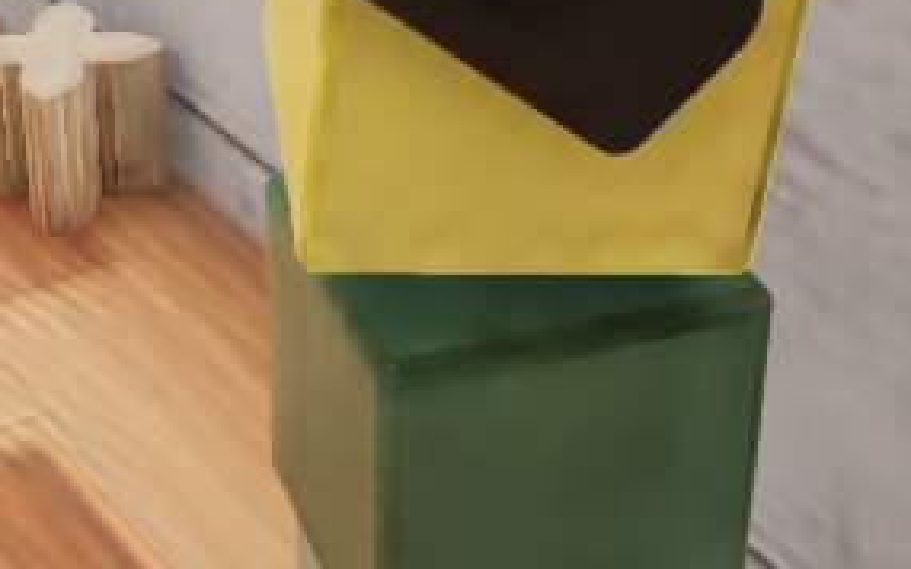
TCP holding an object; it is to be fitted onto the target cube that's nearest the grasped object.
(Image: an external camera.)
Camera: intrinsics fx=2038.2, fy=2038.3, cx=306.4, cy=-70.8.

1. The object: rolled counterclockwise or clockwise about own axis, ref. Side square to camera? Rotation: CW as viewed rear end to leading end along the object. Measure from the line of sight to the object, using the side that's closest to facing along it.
Counterclockwise
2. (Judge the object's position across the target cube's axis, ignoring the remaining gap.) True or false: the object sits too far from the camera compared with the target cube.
False
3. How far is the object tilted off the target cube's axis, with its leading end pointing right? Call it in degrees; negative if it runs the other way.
-6
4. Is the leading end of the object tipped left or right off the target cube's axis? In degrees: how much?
Left, 6°
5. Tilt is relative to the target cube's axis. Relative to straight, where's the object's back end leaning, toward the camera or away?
It's leaning toward the camera.
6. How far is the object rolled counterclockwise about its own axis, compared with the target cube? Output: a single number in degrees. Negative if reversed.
-12
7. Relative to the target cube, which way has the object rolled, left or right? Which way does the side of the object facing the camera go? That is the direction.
Left
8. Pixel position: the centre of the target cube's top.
(507, 226)
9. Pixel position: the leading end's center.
(488, 150)
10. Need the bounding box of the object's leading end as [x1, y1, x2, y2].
[260, 41, 755, 278]
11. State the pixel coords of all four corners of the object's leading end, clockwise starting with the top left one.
(260, 41), (644, 48), (755, 278), (297, 277)
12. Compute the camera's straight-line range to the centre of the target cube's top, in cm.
15.2 cm
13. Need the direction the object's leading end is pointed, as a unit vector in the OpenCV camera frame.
[-0.08, 0.89, 0.45]
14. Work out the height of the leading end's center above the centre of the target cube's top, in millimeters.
10.5 mm
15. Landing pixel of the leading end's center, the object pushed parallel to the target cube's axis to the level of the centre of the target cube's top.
(485, 280)
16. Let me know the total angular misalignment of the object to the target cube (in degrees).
6°
